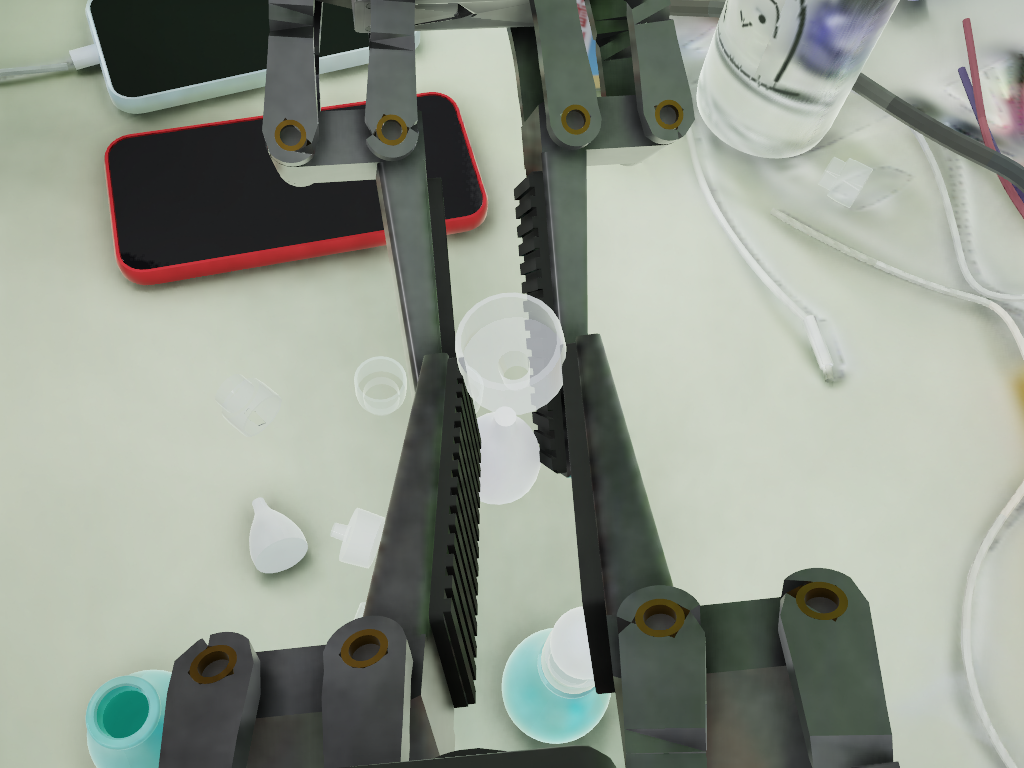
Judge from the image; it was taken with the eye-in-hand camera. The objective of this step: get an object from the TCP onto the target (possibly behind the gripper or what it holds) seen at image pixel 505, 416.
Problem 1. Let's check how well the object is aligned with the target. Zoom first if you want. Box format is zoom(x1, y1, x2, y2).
zoom(440, 300, 580, 440)
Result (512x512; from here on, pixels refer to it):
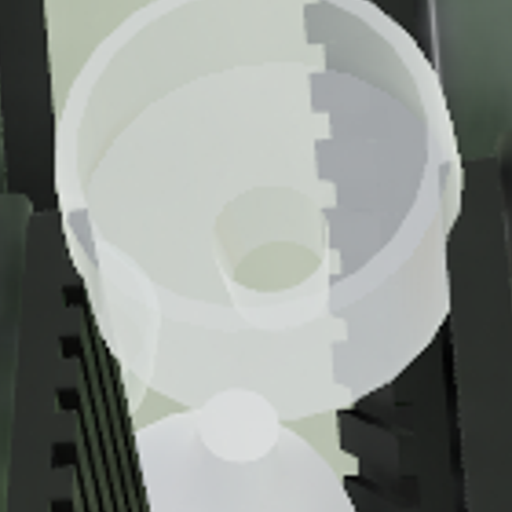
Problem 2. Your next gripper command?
Swing the object's back end 9 degrees to the right and 6 degrees away from the viewer, pivoting on its bottom. Shift the object 0.7 mm to the left. Then push it straight on.
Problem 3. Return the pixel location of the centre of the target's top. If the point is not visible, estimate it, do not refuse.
(239, 425)
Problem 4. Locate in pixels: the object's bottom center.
(280, 286)
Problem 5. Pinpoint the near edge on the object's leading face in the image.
(271, 333)
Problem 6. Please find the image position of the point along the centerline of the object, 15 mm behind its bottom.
(255, 162)
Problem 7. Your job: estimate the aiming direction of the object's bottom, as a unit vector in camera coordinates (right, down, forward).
[0.08, 0.39, 0.91]
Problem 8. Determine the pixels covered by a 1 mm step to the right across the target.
17.7
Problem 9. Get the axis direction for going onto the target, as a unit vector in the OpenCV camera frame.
[-0.09, 0.46, 0.89]
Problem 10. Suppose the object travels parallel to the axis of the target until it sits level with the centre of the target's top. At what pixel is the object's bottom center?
(251, 428)
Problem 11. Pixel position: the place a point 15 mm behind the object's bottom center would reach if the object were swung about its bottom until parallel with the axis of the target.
(309, 144)
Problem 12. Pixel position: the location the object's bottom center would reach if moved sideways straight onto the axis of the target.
(267, 283)
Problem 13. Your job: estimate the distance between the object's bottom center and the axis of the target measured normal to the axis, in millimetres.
0.7 mm
